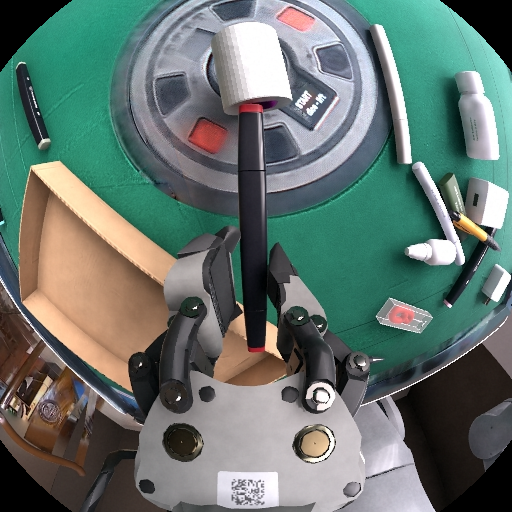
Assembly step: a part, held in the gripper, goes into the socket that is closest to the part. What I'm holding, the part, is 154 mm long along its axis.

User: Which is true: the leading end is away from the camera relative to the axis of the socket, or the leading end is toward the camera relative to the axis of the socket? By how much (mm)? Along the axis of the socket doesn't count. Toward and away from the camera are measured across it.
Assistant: Unclear from this view: probably between 12.0 mm toward and 1.0 mm toward. A closer look or another angle would help.
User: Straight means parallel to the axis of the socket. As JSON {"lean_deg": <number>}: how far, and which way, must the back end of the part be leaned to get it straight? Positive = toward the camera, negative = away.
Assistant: {"lean_deg": -7}
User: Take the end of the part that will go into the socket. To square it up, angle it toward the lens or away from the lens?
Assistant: Toward the lens
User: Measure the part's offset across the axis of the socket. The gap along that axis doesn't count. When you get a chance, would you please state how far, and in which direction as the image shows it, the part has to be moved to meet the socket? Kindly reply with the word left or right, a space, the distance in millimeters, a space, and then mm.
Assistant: right 4.4 mm
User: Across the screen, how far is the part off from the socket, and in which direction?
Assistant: 4.4 mm to the left
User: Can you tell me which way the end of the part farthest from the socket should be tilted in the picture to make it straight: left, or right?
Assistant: Right
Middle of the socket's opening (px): (258, 106)
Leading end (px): (250, 106)
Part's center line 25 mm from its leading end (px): (251, 149)
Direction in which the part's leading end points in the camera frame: [-0.02, -0.95, -0.32]
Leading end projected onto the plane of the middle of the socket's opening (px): (249, 105)
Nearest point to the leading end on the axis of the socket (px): (258, 108)
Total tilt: 11°
